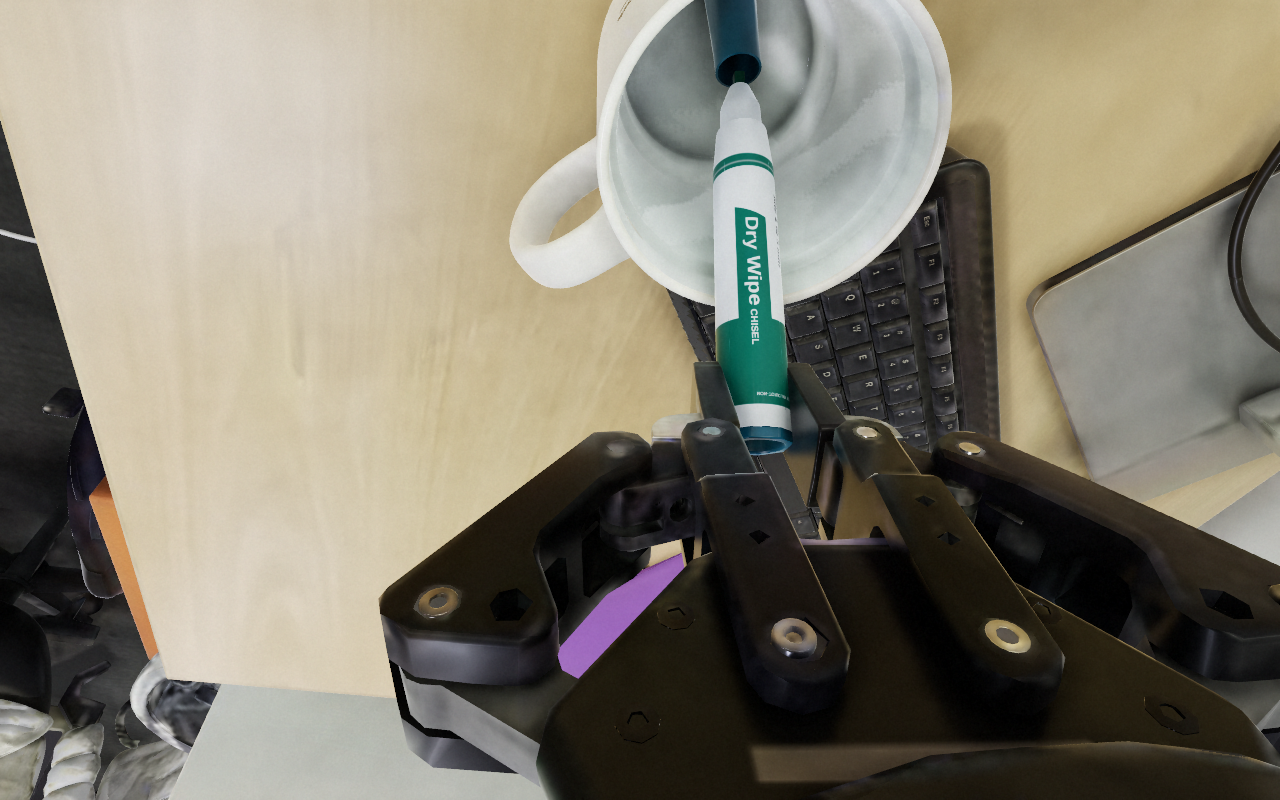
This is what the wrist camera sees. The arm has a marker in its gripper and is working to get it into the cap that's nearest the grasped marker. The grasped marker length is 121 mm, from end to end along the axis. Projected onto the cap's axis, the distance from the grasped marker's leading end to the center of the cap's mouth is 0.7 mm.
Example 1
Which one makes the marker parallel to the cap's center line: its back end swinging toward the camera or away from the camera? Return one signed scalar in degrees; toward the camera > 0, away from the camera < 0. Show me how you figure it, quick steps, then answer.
If it were straight, the marker would be seen about 47° from end-on
It's seen about 46° from end-on
Its back end leans 47 - 46 = 1° toward the camera, so its leading end points away from the camera
Answer: -1
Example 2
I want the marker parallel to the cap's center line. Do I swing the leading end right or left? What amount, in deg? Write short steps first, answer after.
Leading end at (737, 72)
50 mm back along its center line: (743, 210)
If it were straight, that would be at (753, 211)
The difference has a component of 9.5 px left
At about 3.52 px/mm, that's 9.5 / 3.52 = 2.7 mm
Its back end leans asin(2.7 / 50) = 3° that way, so its leading end points right
Answer: 3 degrees left
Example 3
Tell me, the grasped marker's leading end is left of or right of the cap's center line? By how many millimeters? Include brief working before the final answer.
Leading end at (737, 72), cap at (738, 70)
Gap along the axis ≈ 0.7 mm
Pushed straight in, it lands at (737, 70)
Its miss has a component of 0.8 px left
Scale that way ≈ 3.27 px/mm
Offset = 0.8 / 3.27 = 0.2 mm
Answer: 0.2 mm left
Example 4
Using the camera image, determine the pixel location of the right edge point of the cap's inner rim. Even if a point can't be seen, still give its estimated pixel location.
(759, 65)
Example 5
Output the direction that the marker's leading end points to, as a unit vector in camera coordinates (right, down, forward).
[0.01, -0.95, 0.30]
